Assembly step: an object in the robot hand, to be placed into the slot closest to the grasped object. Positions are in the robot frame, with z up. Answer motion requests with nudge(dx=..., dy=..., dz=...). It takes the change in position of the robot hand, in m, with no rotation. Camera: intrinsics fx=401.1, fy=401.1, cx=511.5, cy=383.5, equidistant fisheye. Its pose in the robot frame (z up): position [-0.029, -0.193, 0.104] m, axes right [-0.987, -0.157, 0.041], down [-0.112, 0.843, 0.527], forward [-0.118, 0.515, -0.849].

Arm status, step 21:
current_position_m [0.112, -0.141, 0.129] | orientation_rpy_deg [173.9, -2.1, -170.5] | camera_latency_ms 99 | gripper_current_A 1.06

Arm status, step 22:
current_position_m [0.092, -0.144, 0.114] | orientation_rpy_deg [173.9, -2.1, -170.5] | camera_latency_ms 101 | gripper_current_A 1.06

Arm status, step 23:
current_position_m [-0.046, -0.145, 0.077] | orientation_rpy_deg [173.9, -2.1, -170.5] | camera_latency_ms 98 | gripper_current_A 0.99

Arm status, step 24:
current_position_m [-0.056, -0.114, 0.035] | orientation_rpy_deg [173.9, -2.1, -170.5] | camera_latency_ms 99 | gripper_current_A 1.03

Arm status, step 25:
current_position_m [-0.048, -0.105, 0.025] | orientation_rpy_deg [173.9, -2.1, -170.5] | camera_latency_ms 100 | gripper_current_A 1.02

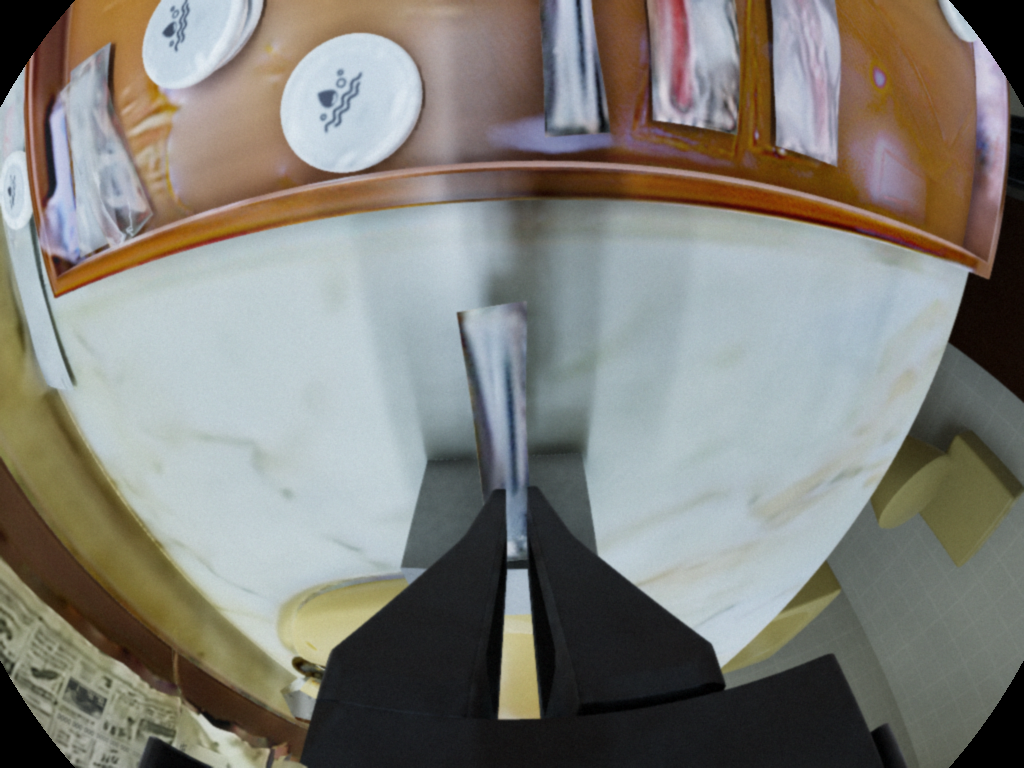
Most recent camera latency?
100 ms
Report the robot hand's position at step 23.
[-0.046, -0.145, 0.077]
